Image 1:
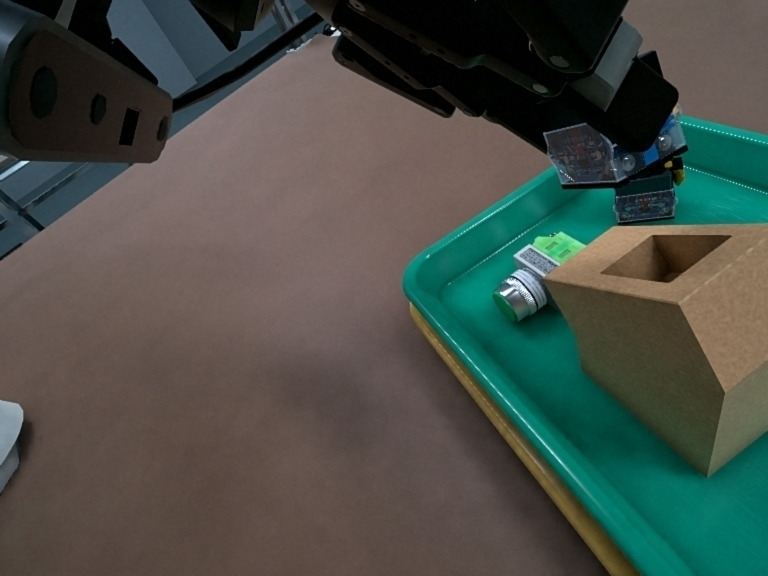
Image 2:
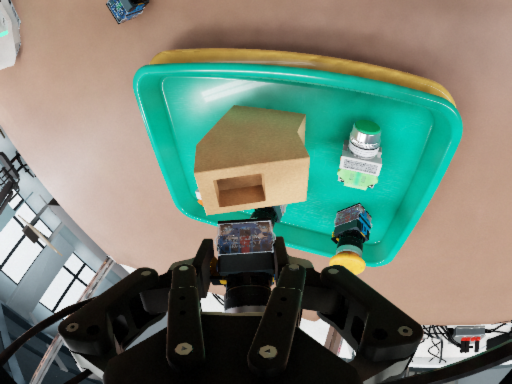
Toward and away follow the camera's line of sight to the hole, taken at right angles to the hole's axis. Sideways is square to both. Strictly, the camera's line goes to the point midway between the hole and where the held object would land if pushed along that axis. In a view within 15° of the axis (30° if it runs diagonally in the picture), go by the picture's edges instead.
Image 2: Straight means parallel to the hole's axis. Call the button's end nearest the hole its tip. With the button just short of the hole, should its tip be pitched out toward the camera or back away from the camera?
Back away from the camera
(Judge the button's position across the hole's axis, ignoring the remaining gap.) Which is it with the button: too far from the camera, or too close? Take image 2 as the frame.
Too far from the camera, 1.5 mm.
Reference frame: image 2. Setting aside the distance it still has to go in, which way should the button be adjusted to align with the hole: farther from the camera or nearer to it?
Nearer
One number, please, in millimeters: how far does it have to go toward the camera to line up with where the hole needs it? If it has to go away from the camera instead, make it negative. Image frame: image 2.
+1.5 mm
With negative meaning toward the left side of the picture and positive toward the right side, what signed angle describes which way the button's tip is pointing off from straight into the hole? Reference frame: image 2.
+4°
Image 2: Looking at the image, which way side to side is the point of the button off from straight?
Right
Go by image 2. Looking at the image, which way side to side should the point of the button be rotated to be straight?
Left
